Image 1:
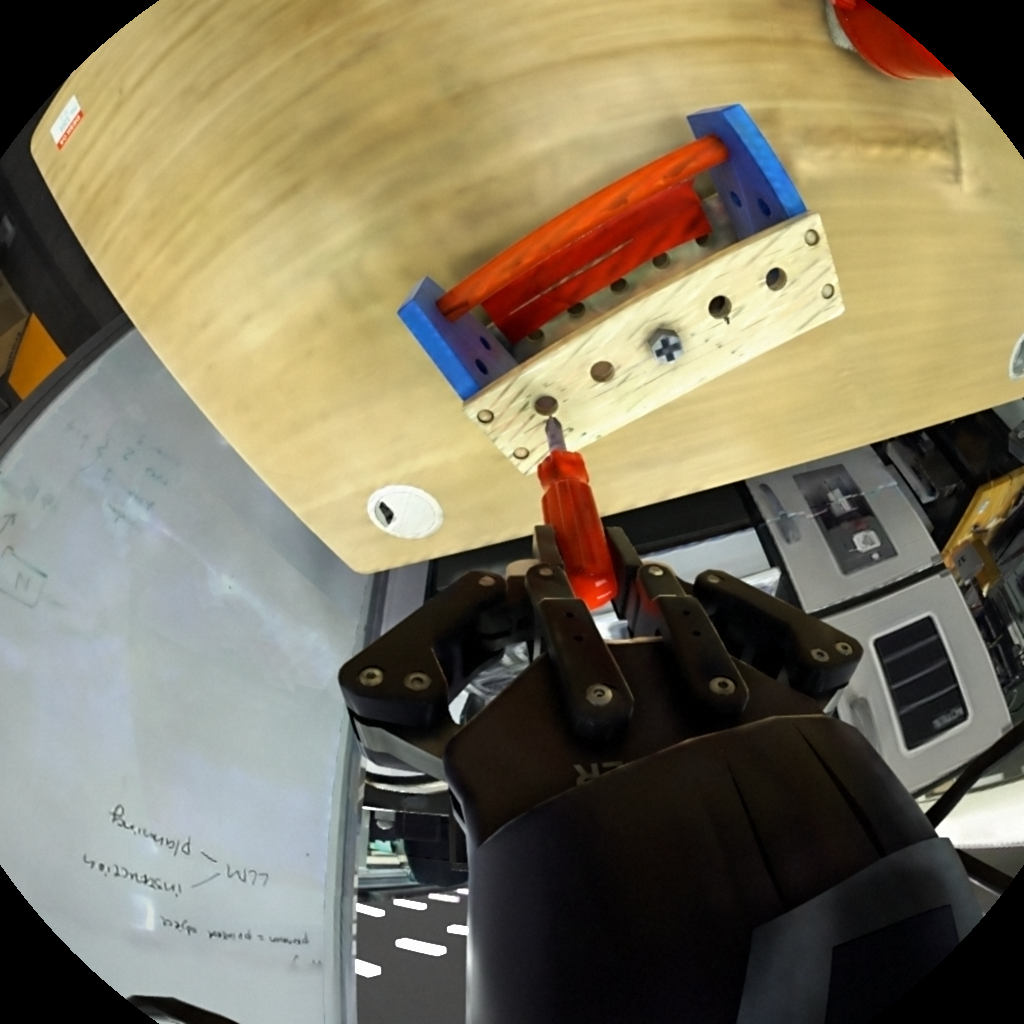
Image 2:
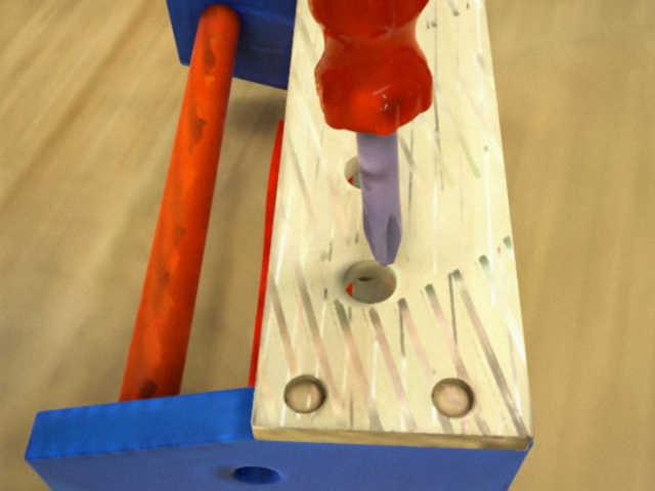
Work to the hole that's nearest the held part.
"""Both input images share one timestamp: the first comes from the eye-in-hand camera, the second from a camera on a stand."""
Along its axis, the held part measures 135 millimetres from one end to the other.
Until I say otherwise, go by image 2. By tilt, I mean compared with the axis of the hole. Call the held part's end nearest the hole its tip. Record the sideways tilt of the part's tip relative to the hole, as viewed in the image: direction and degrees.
Right, 6°
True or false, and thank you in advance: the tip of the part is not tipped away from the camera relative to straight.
True
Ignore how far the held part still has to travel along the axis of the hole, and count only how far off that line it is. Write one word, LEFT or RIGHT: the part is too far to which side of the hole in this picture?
RIGHT
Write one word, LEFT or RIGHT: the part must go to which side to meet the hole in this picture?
LEFT
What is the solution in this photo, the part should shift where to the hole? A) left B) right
A
